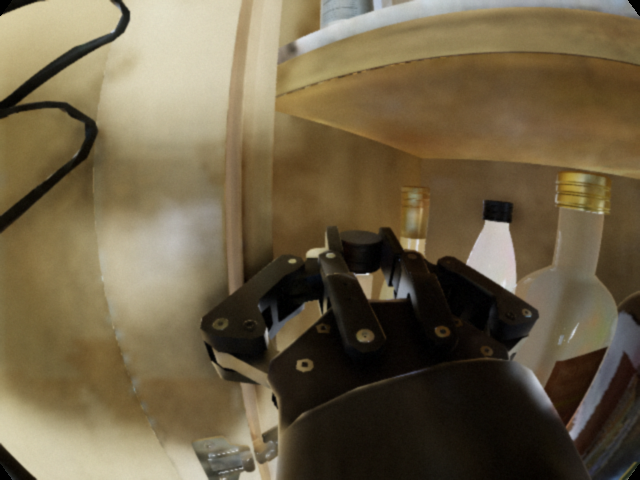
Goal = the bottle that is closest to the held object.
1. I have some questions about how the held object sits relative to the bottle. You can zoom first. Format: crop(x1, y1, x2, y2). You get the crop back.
crop(300, 210, 400, 310)
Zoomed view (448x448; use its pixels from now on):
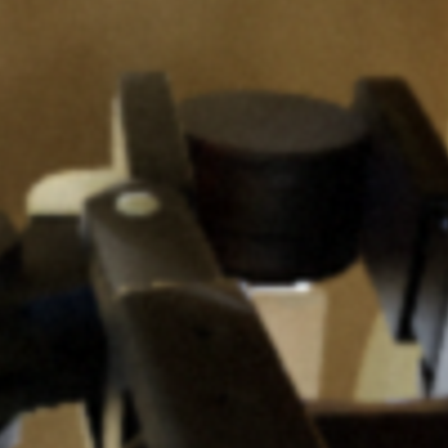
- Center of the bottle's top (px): (239, 291)
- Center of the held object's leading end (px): (257, 243)
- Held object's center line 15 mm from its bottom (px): (265, 145)
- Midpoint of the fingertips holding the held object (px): (257, 138)
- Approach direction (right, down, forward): [-0.02, 0.98, 0.19]
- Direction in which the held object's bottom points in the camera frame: [-0.02, 0.95, 0.32]
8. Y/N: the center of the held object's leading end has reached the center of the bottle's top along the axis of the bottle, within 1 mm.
No
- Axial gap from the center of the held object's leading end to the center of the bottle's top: 6.7 mm
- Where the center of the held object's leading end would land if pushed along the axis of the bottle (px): (255, 287)
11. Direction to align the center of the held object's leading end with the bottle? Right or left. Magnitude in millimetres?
Left, 2.2 mm
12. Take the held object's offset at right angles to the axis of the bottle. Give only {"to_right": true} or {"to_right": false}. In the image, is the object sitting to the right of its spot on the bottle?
{"to_right": true}
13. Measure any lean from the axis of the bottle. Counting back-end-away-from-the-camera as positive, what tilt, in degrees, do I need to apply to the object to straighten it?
8 degrees
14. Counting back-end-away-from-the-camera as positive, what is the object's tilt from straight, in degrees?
-8 degrees
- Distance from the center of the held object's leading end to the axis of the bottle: 3.3 mm
